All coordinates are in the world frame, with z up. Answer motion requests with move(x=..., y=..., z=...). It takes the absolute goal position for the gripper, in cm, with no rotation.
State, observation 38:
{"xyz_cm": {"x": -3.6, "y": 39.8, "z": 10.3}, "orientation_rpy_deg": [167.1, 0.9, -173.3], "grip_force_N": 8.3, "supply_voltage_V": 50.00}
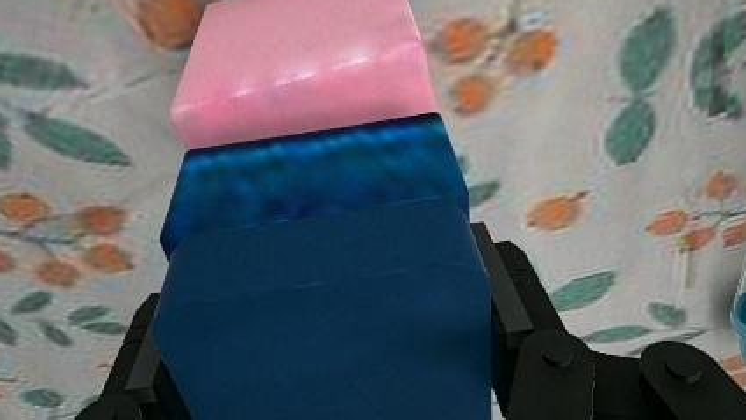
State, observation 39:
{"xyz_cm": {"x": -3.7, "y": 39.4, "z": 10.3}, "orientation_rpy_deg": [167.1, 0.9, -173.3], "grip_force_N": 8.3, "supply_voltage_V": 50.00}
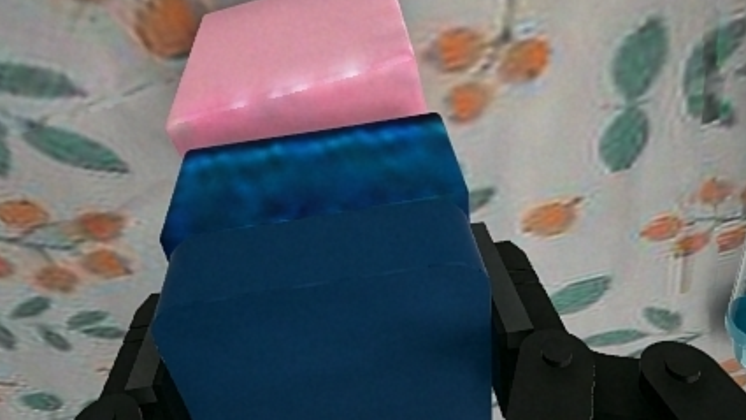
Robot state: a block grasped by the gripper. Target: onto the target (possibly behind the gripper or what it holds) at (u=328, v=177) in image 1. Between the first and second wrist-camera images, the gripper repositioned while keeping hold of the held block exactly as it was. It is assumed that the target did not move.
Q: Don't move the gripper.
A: move(x=-3.7, y=39.4, z=10.3)
